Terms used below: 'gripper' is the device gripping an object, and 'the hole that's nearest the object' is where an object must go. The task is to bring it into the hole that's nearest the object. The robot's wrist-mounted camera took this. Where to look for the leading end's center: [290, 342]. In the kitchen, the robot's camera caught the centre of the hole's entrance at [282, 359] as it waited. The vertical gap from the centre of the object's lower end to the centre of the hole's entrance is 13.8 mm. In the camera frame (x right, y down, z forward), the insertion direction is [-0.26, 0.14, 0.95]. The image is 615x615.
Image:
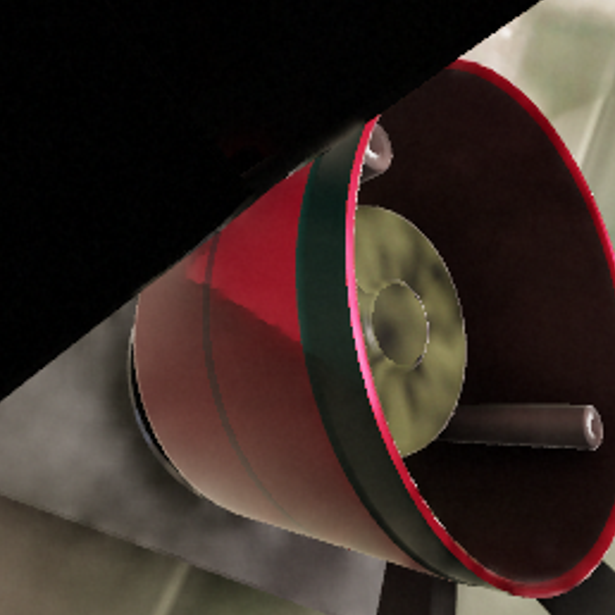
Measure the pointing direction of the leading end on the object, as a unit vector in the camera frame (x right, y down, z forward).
[-0.62, 0.19, 0.76]
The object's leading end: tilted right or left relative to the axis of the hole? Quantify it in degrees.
Left, 23 deg
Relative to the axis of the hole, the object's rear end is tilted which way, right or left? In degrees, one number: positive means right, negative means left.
23
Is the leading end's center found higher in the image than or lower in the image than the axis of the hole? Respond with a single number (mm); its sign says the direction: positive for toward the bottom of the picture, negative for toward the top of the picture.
-4
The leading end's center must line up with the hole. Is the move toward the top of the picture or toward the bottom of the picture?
Down
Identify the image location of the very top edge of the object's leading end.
[284, 190]
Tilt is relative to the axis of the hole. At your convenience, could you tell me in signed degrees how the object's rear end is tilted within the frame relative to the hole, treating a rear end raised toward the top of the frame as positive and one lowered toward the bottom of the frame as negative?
+4°
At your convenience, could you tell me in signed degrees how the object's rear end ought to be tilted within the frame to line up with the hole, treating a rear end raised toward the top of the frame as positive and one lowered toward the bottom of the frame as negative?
-4°
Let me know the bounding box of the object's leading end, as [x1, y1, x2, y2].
[130, 187, 398, 518]
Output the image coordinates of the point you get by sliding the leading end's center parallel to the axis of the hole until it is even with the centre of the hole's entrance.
[276, 343]
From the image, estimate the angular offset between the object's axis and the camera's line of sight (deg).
38 deg
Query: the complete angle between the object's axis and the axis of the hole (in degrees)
24 deg
